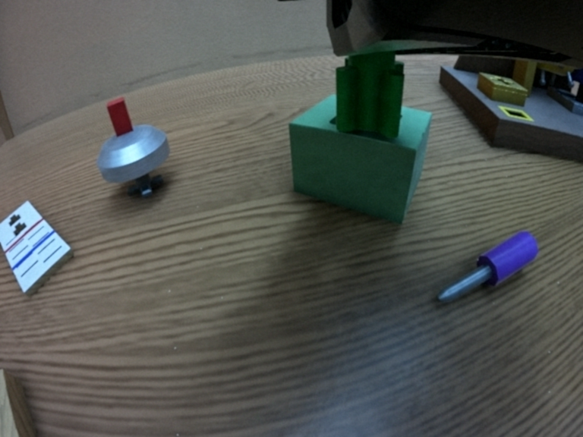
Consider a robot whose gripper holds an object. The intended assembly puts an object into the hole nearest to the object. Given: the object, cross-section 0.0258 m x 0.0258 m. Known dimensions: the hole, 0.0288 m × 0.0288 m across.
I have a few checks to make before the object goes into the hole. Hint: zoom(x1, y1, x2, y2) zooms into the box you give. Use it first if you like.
zoom(260, 40, 460, 240)
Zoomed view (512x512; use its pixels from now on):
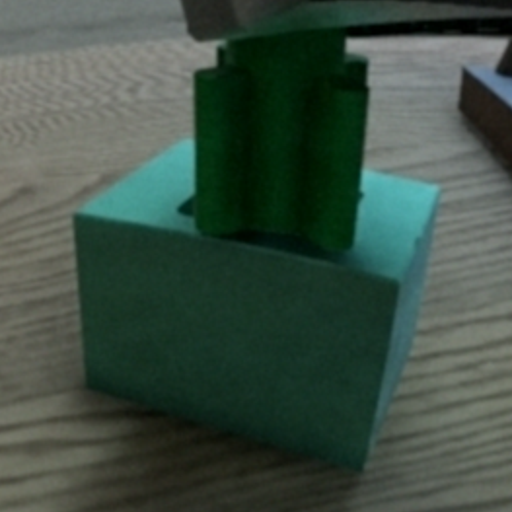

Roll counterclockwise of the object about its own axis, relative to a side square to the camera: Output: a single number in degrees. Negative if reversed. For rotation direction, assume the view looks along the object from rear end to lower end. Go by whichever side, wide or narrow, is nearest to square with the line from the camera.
-5

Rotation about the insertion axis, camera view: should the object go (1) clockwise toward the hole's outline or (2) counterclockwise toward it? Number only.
1

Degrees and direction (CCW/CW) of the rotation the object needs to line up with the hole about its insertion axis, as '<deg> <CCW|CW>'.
12 CW

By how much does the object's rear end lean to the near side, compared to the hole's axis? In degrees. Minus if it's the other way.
+1

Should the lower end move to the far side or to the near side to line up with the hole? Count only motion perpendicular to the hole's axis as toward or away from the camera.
Far side

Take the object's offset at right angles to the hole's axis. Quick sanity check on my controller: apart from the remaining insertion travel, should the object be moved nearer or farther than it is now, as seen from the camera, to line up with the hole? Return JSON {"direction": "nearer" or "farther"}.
{"direction": "farther"}

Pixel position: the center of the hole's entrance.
(274, 200)

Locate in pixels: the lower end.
(280, 210)

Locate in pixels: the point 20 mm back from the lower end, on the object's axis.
(285, 98)

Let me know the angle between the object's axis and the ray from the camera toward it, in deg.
66

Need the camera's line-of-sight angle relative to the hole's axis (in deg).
68

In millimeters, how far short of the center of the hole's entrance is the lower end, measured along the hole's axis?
2.2 mm

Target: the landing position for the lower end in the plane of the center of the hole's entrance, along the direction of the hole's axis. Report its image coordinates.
(279, 222)

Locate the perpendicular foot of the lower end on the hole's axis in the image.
(275, 188)
